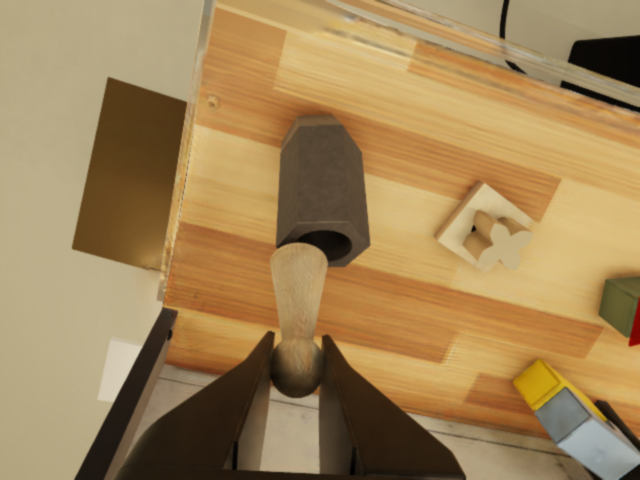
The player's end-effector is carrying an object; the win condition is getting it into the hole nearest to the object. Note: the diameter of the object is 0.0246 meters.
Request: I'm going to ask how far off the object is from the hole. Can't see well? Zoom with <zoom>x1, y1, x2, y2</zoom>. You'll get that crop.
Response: <zoom>180, 160, 440, 420</zoom>
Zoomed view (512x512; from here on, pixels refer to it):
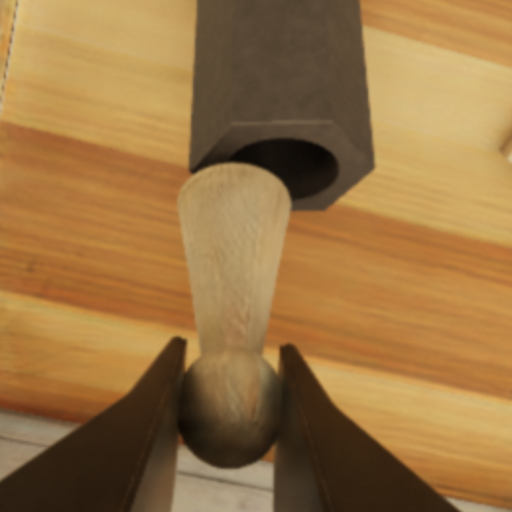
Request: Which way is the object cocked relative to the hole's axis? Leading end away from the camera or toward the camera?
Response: Away
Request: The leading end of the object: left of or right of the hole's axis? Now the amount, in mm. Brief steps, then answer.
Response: Leading end at (234, 202), hole at (282, 171)
Gap along the axis ≈ 6.4 mm
Pushed straight in, it lands at (234, 177)
Its miss has a component of 47.3 px left
Scale that way ≈ 4.51 px/mm
Offset = 47.3 / 4.51 = 10.5 mm
Answer: 10.5 mm left
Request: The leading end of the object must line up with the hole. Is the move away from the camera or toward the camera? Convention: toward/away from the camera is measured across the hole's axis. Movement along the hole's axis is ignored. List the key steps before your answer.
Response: Leading end at (234, 202), hole at (282, 171)
Gap along the axis ≈ 6.4 mm
Pushed straight in, it lands at (234, 177)
Its miss has a component of 6.5 px away from the camera
Scale that way ≈ 2.45 px/mm
Offset = 6.5 / 2.45 = 2.7 mm
Answer: Toward
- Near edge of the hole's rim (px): (283, 138)
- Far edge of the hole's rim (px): (280, 200)
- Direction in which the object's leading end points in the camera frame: [-0.02, -0.67, 0.74]
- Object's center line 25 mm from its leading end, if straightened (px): (232, 308)
